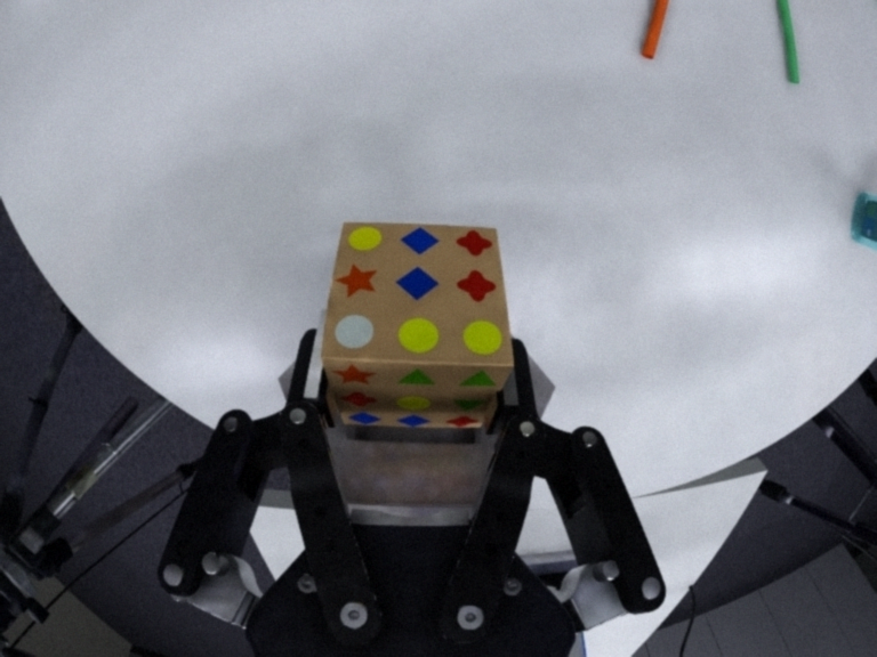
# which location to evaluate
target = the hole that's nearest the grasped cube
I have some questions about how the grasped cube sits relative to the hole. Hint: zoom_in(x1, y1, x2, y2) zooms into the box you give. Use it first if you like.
zoom_in(260, 150, 620, 510)
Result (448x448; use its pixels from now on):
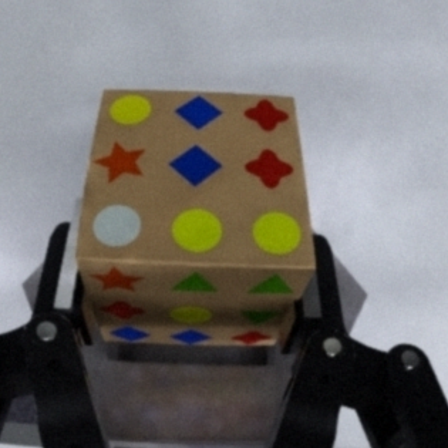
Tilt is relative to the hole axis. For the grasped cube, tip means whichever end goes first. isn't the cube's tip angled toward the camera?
no
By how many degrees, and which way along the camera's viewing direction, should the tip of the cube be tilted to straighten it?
8° toward the camera
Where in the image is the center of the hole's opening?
[193, 291]
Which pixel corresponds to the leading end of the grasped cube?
[192, 268]
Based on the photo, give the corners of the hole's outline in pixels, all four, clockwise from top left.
[124, 227], [268, 231], [277, 365], [105, 360]
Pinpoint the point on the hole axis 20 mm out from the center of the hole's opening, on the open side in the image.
[194, 258]
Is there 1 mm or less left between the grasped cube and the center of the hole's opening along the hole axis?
no
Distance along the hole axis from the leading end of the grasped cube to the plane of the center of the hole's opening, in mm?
13 mm
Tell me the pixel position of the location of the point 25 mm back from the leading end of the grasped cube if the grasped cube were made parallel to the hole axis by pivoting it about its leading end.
[193, 220]
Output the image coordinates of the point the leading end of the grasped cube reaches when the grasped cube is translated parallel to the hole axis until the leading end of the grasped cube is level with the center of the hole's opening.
[192, 289]
